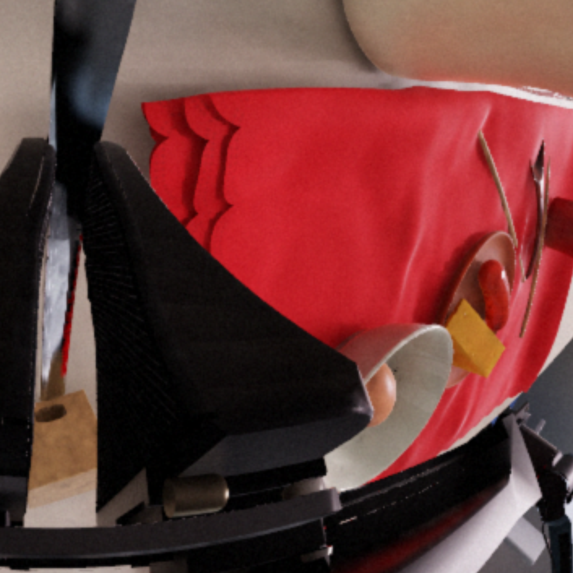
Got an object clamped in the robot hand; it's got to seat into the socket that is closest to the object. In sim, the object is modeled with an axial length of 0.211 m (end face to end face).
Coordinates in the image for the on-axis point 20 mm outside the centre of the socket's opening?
(51, 394)

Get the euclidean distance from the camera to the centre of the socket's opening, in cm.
19.4 cm

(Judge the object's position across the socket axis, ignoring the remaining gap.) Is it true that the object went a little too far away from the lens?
Yes

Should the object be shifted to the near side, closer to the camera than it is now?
Yes

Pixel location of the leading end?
(51, 396)

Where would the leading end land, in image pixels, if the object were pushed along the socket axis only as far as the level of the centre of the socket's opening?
(50, 409)

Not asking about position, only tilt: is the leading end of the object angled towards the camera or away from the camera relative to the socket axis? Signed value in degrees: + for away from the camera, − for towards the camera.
0

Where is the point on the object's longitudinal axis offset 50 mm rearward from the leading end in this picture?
(57, 329)
